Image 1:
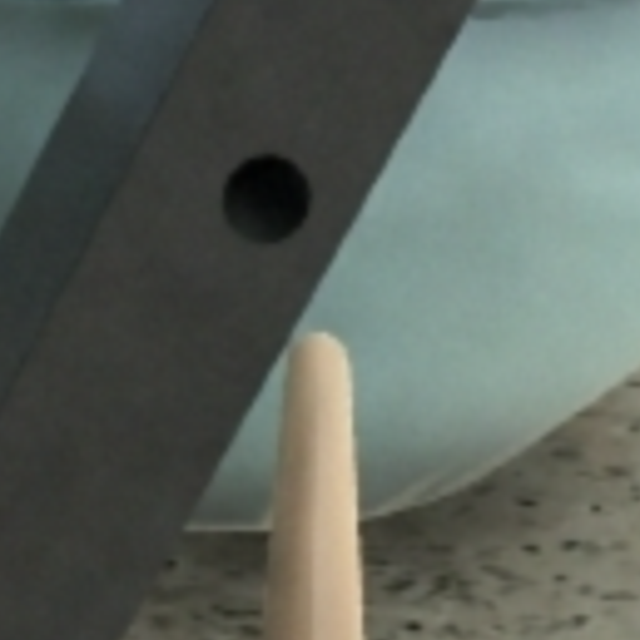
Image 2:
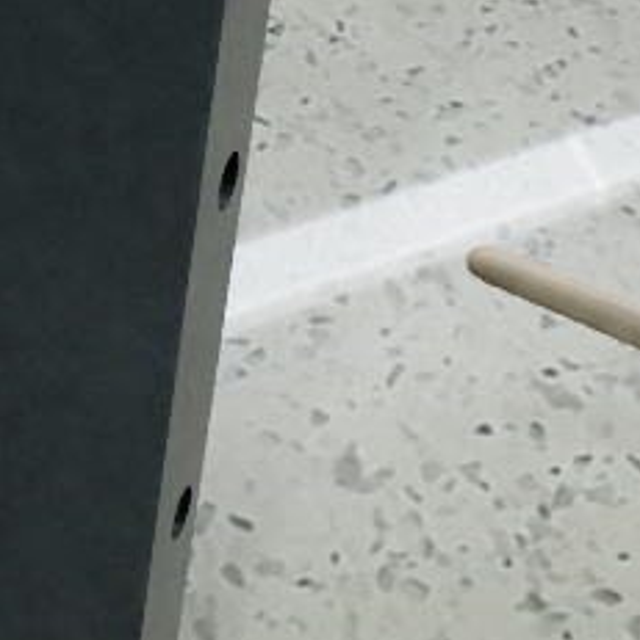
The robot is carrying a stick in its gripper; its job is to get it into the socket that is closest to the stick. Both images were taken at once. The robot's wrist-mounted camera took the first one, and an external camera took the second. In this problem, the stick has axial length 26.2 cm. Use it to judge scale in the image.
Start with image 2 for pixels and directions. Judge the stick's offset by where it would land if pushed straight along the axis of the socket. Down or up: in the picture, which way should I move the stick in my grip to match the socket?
up
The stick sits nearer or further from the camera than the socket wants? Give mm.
Further, 1.3 mm.
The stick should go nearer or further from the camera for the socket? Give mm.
Nearer, 1.3 mm.
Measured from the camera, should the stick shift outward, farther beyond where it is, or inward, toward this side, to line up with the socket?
Inward
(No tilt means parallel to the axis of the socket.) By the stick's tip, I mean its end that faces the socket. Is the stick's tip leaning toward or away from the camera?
It's leaning away from the camera.
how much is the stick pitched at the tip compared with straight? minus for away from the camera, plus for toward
-5°
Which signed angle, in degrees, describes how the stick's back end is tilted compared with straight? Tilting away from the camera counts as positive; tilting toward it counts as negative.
-5°
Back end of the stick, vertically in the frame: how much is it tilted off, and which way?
7°, down
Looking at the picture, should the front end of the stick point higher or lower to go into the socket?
lower
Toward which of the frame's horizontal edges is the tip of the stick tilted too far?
Toward the top edge
